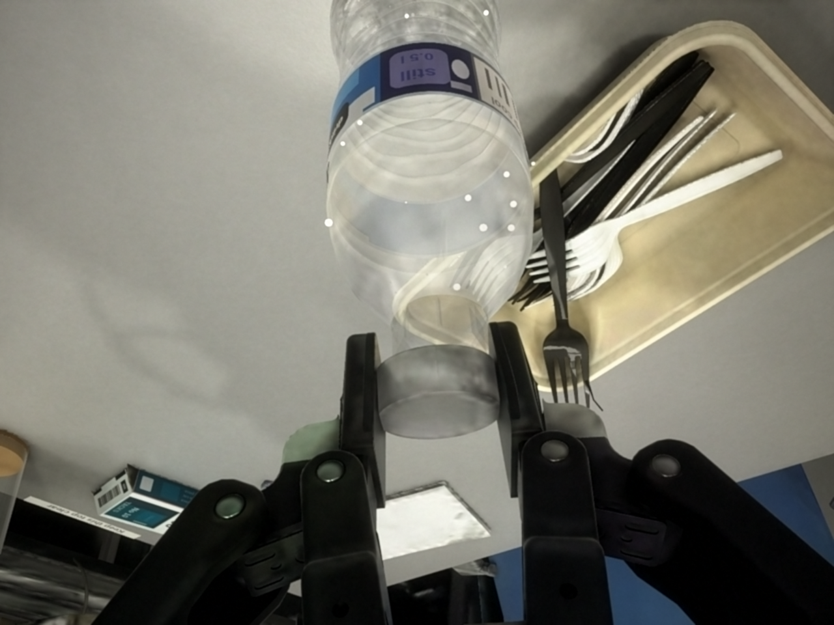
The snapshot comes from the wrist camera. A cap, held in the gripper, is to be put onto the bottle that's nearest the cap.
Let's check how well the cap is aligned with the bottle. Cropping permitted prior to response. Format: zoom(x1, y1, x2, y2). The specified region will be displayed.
zoom(330, 310, 530, 510)
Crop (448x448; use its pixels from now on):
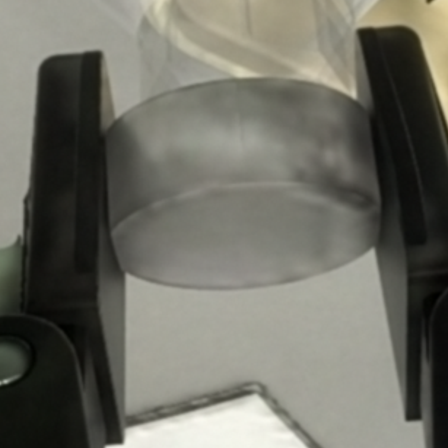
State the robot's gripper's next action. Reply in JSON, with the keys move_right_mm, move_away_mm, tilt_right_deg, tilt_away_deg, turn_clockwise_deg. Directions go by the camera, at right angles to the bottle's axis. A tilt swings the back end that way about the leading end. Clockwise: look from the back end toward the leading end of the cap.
{"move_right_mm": 1.9, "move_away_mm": 0.2, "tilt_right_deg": -1, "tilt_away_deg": -10, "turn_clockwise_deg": 0}
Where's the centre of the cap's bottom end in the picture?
(236, 138)
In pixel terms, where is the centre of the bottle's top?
(251, 101)
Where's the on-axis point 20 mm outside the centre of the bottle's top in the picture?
(264, 260)
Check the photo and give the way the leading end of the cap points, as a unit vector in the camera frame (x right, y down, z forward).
[-0.07, -0.86, 0.51]
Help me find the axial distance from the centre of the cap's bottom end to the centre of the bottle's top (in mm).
4.9 mm
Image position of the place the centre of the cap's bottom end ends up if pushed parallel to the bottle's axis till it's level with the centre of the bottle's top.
(233, 102)
